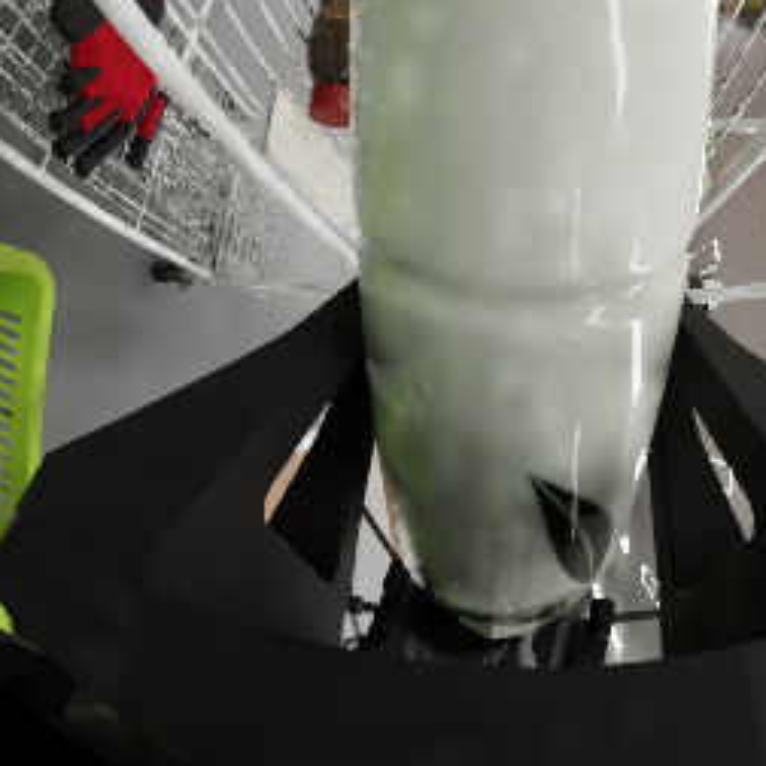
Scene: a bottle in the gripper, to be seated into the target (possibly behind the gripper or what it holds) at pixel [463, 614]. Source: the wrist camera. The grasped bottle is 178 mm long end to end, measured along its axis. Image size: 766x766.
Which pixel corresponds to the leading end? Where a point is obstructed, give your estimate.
(500,602)
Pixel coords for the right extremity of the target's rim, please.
(513,615)
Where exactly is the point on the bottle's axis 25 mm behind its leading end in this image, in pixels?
(503,563)
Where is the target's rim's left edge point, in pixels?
(414,610)
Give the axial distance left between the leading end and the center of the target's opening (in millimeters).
7 mm
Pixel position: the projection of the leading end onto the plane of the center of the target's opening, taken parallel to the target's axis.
(499,612)
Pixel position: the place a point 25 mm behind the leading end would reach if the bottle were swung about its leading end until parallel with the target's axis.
(503,558)
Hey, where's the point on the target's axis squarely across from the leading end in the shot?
(463,603)
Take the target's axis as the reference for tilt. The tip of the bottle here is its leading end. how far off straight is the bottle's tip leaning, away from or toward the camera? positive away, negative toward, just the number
+4.2°
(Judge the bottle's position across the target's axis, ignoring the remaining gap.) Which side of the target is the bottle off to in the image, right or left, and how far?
Right, 10 mm
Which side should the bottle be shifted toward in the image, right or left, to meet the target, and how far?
Left, 10 mm
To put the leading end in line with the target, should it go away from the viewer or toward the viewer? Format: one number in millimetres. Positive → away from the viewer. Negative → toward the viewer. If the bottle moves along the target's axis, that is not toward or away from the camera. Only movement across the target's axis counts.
-1
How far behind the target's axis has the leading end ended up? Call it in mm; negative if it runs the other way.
+1
